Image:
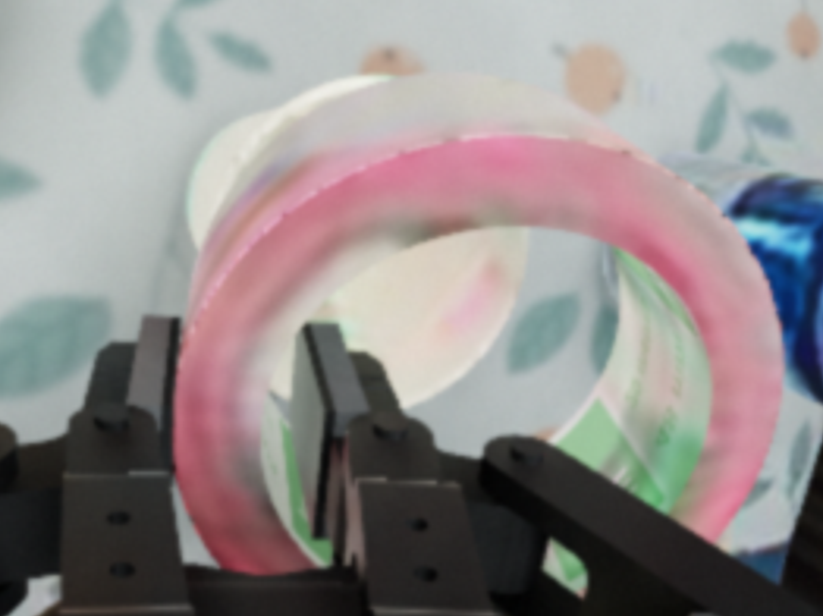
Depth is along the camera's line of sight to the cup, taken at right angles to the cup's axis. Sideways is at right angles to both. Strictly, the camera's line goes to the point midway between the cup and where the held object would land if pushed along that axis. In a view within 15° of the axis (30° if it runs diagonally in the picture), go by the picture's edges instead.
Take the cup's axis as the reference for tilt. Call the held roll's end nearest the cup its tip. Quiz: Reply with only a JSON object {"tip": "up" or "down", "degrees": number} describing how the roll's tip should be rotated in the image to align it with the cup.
{"tip": "down", "degrees": 15}
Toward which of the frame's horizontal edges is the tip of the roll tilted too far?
Toward the top edge
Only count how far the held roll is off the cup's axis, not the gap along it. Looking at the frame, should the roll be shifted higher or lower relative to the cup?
Higher
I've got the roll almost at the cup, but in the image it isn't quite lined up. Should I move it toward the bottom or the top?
top
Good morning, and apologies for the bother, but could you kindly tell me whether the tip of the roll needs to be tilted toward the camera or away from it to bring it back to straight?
Toward
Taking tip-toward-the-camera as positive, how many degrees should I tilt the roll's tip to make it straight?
7 degrees
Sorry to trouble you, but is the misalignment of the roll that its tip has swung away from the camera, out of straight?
Yes
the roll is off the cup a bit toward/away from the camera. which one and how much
away, 10.6 mm
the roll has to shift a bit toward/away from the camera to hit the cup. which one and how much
toward, 10.6 mm
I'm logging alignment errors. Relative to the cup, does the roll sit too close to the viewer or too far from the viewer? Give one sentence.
It sits too far from the viewer.
